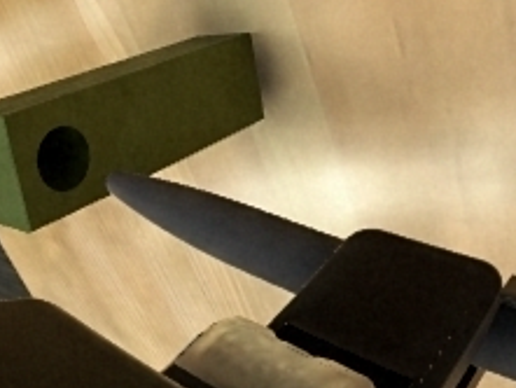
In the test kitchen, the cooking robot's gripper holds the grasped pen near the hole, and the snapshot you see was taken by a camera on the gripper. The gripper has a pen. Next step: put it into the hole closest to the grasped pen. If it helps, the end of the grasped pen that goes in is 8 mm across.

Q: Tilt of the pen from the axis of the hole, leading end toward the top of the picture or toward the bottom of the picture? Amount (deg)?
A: 10.6° up
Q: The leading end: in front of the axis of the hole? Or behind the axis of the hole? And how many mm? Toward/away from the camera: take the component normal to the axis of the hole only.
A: 2.4 mm behind
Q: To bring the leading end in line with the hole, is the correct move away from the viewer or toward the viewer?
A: Toward
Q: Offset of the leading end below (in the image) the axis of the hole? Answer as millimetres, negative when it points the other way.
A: 2.9
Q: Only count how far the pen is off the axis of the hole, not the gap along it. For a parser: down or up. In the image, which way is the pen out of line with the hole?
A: down
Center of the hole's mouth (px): (64, 158)
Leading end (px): (113, 180)
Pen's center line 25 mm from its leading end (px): (213, 222)
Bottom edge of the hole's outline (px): (59, 191)
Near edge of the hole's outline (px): (37, 154)
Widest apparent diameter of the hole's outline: 67 px
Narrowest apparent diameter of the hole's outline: 53 px
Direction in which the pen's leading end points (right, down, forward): [-0.72, -0.14, 0.68]
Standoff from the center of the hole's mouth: 12.5 mm
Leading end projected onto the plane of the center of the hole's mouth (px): (71, 174)
